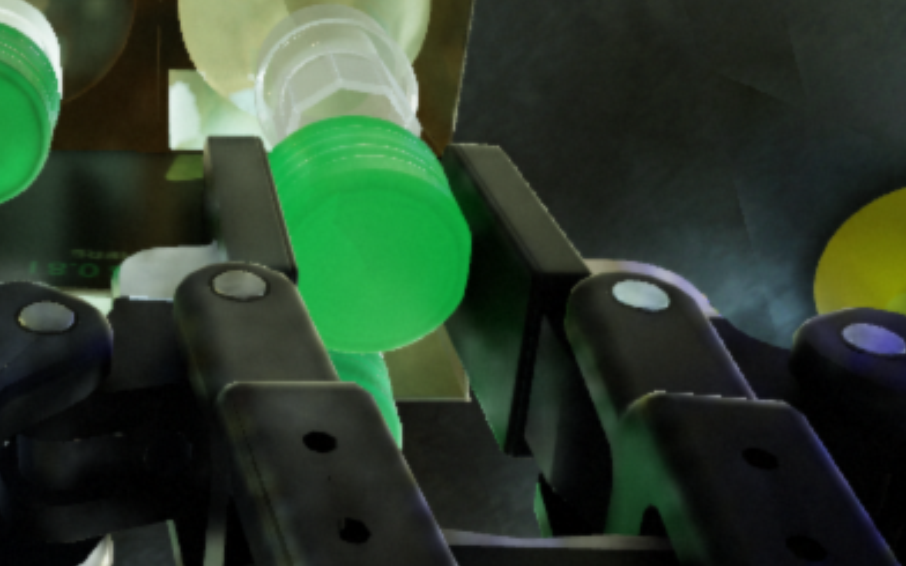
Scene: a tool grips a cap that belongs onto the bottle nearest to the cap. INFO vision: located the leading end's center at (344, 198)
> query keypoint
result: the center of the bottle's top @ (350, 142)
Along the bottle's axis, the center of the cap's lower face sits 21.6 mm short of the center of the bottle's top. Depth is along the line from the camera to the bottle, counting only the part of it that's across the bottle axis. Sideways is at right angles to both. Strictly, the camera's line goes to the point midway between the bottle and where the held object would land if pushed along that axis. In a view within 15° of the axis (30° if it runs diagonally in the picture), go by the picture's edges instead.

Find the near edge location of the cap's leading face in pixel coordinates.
(317, 115)
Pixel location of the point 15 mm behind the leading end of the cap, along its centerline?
(364, 256)
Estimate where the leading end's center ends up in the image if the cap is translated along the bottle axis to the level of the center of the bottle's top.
(324, 134)
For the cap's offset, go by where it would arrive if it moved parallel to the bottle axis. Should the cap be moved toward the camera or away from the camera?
away from the camera
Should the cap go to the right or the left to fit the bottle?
It should go to the right.
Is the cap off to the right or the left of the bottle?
It's off to the left.
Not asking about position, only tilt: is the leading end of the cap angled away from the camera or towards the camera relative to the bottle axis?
Towards
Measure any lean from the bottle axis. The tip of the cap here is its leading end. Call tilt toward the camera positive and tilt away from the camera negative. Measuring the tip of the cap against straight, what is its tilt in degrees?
+2°
